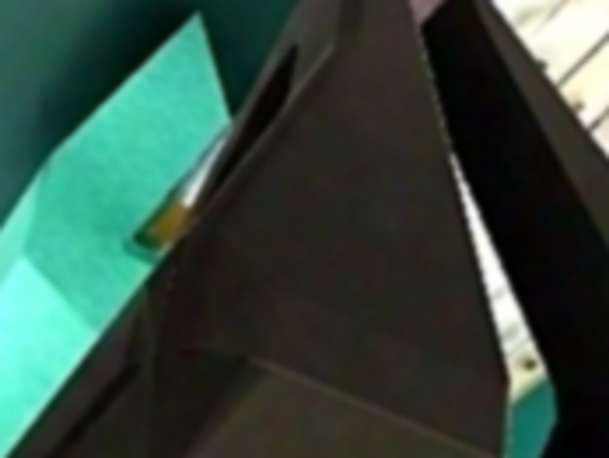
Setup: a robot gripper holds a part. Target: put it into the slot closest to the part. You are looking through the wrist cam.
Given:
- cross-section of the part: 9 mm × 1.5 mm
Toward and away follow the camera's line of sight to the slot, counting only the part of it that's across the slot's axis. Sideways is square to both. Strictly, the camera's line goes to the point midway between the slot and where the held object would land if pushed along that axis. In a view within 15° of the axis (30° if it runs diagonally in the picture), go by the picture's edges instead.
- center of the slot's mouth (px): (155, 261)
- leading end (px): (162, 249)
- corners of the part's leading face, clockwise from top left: (133, 232), (193, 257), (191, 265), (131, 240)
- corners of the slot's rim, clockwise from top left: (124, 239), (188, 270), (186, 283), (121, 251)
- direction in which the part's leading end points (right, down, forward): [-0.39, 0.56, 0.73]
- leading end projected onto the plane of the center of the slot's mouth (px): (155, 259)
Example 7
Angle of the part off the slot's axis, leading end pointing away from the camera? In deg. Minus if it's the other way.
18
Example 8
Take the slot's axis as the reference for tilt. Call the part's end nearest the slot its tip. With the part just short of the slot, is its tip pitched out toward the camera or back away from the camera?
Back away from the camera
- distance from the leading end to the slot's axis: 0.3 mm
